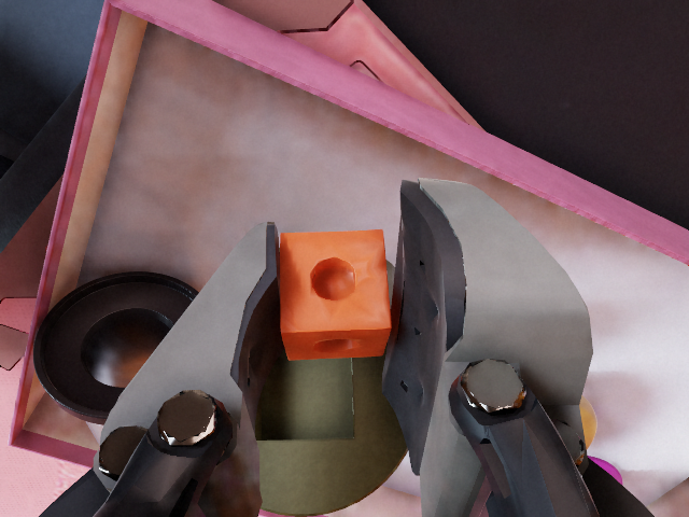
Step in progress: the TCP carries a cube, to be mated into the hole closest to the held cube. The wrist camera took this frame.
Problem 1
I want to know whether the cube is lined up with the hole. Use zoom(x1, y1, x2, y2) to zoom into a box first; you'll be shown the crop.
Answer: zoom(130, 130, 450, 450)
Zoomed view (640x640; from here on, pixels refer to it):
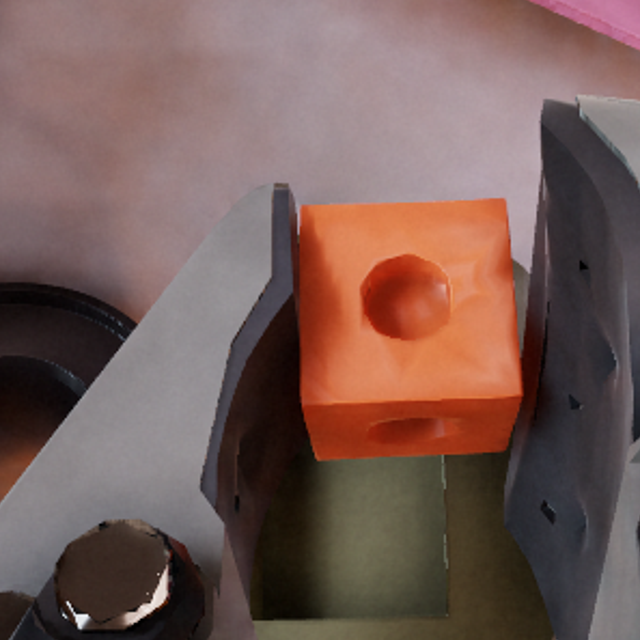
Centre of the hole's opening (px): (348, 516)
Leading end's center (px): (407, 366)
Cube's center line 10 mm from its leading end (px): (407, 333)
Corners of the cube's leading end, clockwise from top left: (313, 284), (492, 277), (506, 452), (315, 461)
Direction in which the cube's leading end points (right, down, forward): [-0.02, 0.40, 0.92]
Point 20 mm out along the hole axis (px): (334, 493)
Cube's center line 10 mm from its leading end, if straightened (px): (404, 341)
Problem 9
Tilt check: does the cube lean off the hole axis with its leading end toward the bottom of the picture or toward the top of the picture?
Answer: Down
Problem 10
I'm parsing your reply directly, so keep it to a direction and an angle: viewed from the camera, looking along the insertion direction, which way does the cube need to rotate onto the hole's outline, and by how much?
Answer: clockwise 2°
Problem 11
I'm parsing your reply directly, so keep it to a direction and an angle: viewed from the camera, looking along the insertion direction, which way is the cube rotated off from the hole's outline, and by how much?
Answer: counterclockwise 2°
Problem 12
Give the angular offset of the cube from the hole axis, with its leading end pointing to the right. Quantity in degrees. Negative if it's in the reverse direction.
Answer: -1
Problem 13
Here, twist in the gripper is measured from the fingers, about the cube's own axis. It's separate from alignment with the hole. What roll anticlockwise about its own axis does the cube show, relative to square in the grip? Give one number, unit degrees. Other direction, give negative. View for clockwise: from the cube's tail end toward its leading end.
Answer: +1
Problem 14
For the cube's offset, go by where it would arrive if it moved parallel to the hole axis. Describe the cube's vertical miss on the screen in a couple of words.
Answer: Too far up
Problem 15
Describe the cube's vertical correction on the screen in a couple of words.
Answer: Move it down
